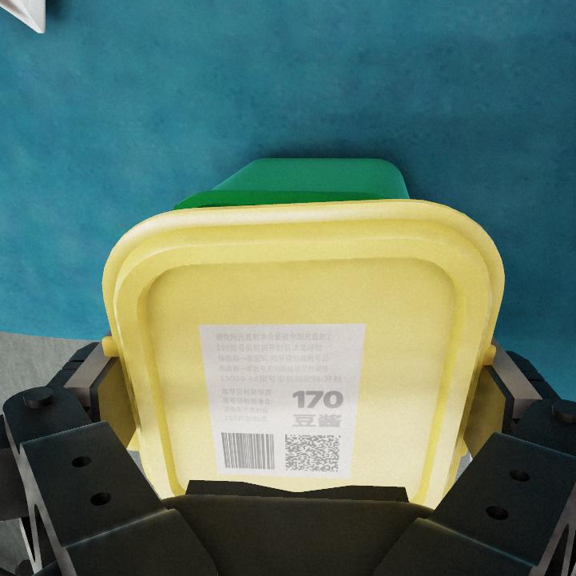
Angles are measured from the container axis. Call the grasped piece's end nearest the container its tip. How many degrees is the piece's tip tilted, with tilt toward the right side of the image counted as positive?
-11°

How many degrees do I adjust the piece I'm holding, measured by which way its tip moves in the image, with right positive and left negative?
11°

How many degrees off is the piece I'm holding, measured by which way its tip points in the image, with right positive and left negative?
-11°

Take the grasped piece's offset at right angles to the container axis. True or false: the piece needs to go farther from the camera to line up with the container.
True

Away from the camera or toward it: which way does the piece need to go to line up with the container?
away

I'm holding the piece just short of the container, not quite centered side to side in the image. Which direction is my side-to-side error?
Rightward.

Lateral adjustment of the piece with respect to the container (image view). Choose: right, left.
Left

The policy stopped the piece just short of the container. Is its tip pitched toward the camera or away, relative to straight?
Its tip is pitched toward the camera.

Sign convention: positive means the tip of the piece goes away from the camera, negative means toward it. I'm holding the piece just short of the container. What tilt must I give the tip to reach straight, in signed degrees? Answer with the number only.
3

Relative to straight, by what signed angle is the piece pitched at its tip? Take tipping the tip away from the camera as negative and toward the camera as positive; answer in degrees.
+3°
